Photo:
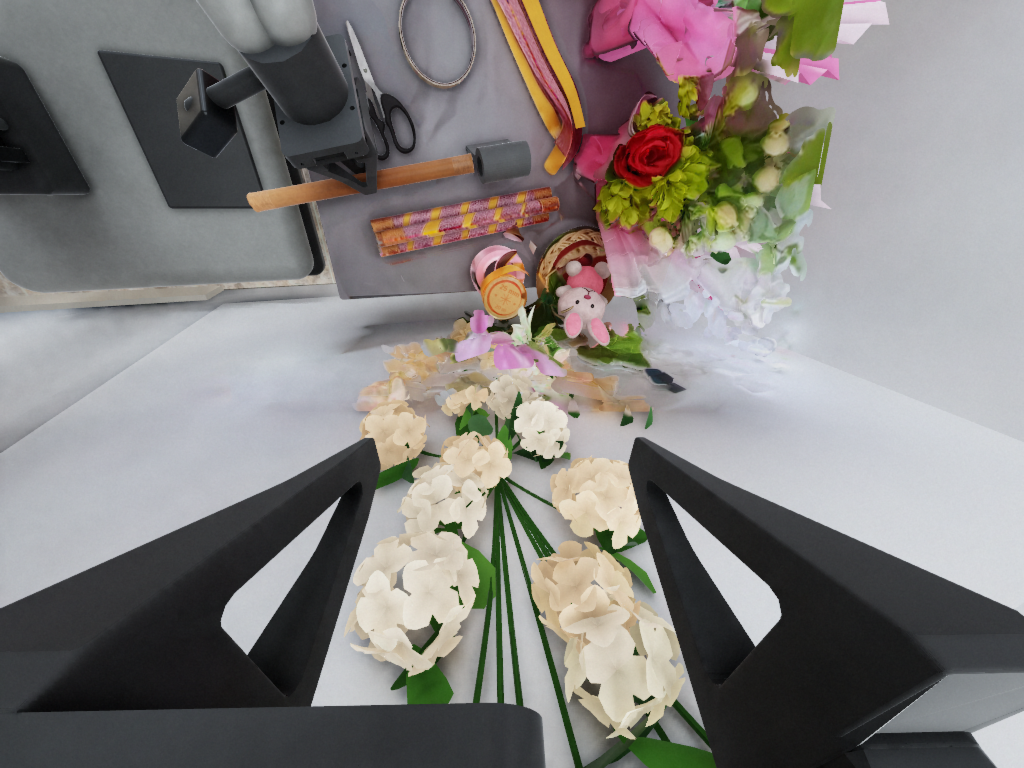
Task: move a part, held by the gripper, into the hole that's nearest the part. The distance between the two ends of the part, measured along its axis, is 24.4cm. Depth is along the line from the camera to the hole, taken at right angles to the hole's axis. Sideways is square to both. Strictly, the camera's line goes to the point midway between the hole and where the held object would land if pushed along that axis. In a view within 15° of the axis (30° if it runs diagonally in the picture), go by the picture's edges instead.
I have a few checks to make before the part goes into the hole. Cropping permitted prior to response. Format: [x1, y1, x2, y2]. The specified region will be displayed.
[400, 90, 500, 190]
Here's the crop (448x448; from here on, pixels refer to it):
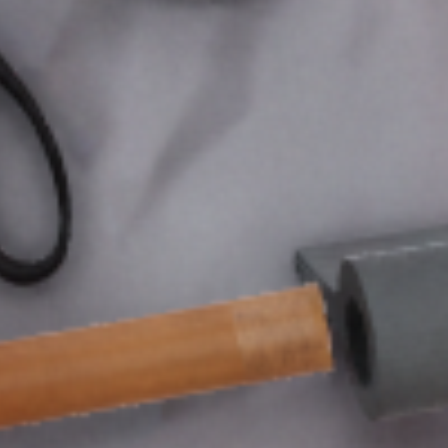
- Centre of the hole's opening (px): (358, 342)
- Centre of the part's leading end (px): (326, 327)
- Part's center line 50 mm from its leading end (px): (130, 362)
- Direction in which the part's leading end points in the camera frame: [0.98, -0.22, 0.05]
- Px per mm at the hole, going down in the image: 4.7
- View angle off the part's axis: 86°
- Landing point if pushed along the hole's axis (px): (359, 321)

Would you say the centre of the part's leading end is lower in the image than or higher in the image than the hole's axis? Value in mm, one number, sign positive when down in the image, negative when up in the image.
-4.3

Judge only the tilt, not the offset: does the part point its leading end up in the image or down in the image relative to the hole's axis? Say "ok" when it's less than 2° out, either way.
ok

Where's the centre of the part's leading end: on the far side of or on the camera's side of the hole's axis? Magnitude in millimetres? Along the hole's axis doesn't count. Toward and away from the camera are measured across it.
Unclear from this view: probably between 9.0 mm to the camera's side and 12.0 mm to the far side. A closer look or another angle would help.
